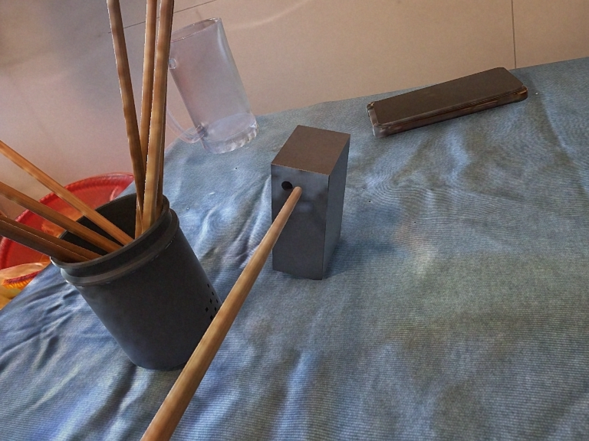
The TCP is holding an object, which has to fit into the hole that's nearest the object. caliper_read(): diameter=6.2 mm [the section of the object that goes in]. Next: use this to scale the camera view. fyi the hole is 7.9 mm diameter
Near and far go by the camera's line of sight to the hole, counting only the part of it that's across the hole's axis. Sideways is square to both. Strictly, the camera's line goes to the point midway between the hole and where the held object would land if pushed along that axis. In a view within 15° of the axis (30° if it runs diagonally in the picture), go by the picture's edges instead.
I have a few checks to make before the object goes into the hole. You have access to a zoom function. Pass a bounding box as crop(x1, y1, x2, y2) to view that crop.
crop(250, 140, 350, 240)
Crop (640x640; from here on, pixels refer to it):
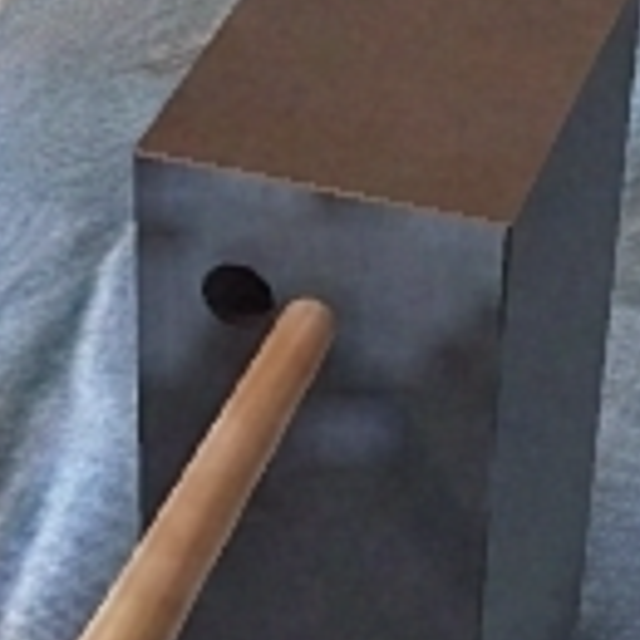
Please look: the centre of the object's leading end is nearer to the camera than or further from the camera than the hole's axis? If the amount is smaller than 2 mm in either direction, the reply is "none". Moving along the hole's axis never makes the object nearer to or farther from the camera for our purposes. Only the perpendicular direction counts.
Nearer
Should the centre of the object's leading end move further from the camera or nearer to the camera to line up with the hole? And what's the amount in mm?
Further, 4 mm
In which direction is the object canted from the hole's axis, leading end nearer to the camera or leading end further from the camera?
Further
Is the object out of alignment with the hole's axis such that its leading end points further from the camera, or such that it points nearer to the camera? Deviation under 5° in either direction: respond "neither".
Further
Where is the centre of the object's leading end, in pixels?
(311, 319)
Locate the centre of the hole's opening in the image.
(238, 296)
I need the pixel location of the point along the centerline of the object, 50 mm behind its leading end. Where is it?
(184, 542)
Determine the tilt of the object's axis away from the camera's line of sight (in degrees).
27°
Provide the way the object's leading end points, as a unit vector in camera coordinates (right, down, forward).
[0.23, -0.45, 0.86]
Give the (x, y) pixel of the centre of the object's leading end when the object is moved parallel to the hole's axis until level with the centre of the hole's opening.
(319, 305)
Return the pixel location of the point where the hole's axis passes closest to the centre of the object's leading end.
(229, 309)
